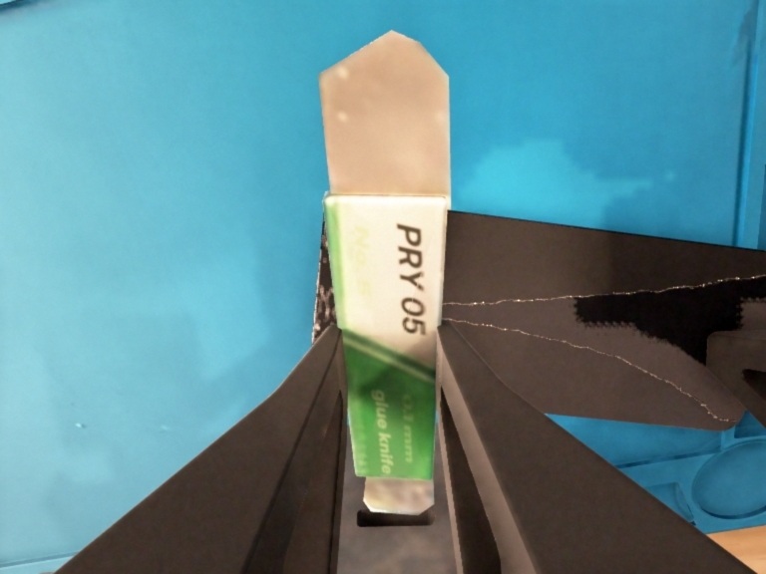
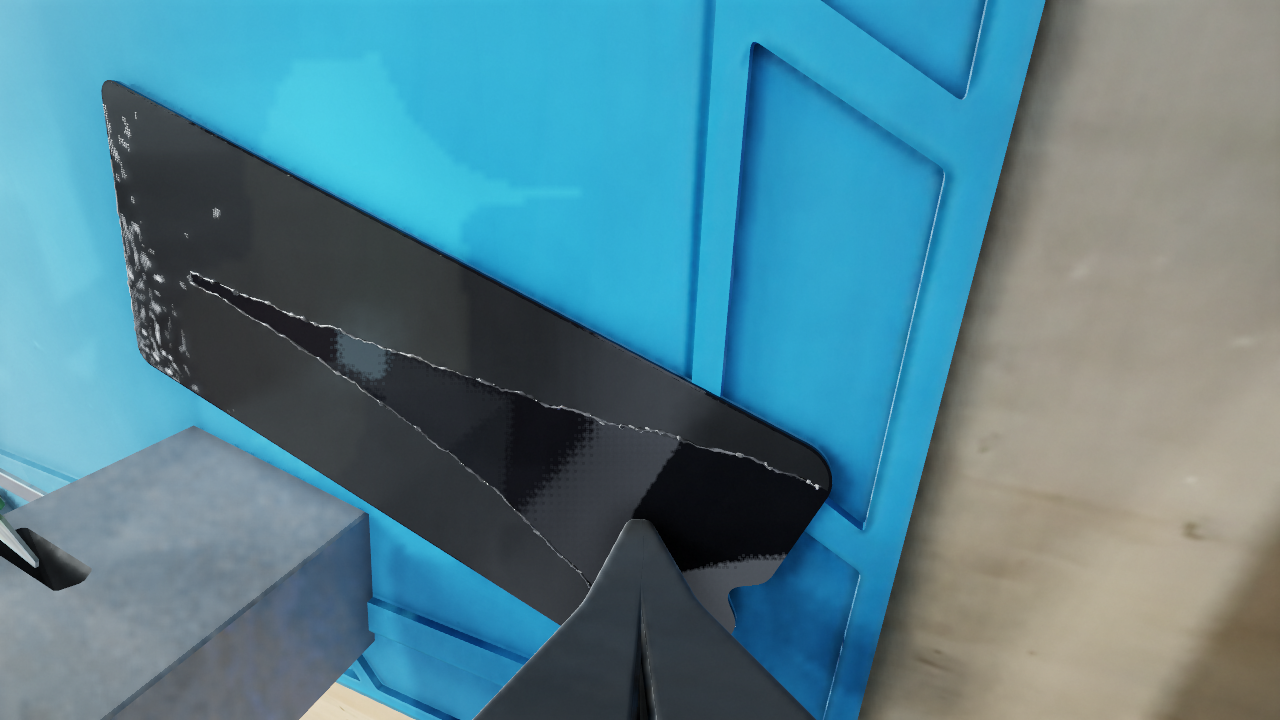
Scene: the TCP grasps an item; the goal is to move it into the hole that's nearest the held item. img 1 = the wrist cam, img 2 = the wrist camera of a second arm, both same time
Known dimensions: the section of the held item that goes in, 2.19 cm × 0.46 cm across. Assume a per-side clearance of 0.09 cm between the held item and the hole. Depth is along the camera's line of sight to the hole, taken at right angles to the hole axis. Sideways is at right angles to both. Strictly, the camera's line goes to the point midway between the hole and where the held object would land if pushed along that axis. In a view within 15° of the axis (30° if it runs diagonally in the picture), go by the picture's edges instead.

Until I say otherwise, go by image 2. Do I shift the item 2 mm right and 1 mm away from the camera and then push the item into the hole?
Not yet. Swing the item's rear end 9° right and 2° away from the camera, pivoting on its leading end. Turn it 3° counterclockwise, as seen from its rear end. Then make that move, and slide it straight in.
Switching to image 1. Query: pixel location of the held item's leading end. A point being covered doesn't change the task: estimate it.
(396, 514)
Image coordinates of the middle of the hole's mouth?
(396, 517)
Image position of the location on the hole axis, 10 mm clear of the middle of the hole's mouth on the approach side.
(396, 492)
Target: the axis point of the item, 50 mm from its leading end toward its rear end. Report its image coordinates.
(395, 389)
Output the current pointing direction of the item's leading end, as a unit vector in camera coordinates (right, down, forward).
[0.02, 0.84, 0.55]
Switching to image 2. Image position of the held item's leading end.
(18, 552)
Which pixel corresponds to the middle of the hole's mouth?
(41, 558)
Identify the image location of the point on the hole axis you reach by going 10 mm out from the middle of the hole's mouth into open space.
(25, 523)
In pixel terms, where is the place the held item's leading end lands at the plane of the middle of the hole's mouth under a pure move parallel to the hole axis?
(25, 567)
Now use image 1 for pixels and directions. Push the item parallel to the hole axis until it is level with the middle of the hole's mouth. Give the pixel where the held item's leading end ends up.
(396, 524)
